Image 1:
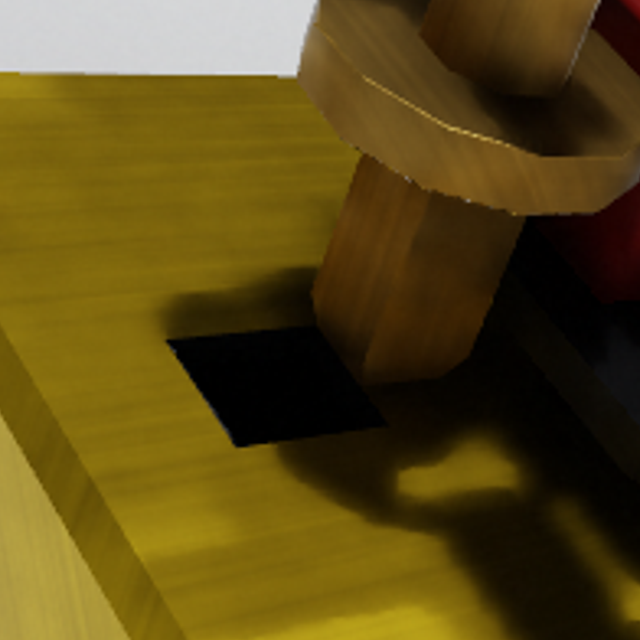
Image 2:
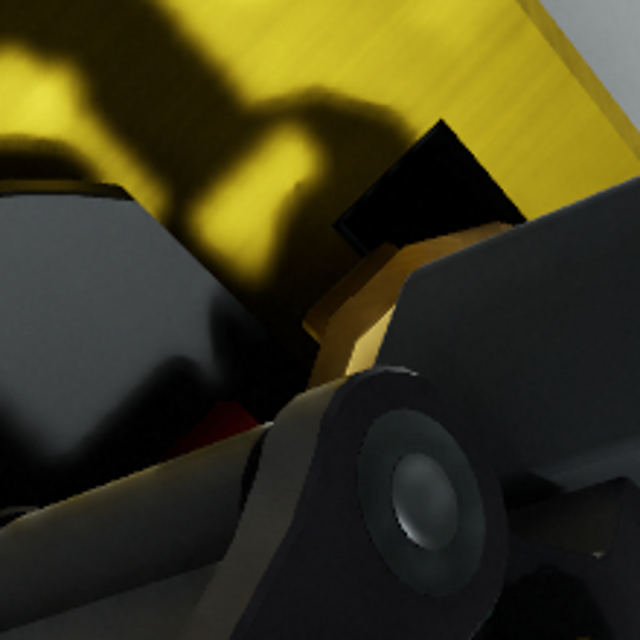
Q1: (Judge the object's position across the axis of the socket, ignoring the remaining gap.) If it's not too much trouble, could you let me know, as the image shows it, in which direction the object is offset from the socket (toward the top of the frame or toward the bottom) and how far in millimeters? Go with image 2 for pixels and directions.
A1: Toward the bottom of the frame, 5.9 mm
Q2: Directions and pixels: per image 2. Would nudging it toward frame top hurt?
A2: No
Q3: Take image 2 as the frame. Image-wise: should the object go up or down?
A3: Up
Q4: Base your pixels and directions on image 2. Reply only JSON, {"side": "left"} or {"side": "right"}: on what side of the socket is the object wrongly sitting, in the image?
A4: {"side": "left"}
